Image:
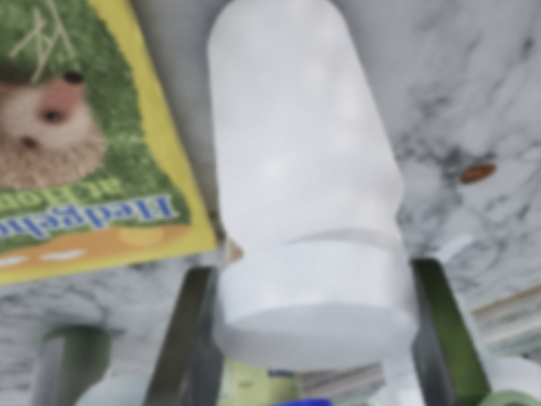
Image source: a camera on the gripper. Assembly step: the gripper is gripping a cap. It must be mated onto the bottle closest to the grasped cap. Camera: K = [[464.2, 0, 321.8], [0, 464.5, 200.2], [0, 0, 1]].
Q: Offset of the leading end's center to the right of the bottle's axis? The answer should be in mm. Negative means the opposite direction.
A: -3.5
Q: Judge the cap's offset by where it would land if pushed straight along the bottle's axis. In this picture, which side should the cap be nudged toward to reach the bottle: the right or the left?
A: It should be nudged toward the right.
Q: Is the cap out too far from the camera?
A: No
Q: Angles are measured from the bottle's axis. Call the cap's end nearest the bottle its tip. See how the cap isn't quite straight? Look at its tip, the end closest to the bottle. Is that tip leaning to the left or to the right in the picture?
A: Right
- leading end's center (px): [316, 289]
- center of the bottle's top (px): [327, 272]
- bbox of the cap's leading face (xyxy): [216, 240, 415, 324]
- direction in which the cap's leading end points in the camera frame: [-0.05, -0.82, 0.57]
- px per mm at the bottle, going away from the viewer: 1.7
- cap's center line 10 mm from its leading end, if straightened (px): [324, 329]
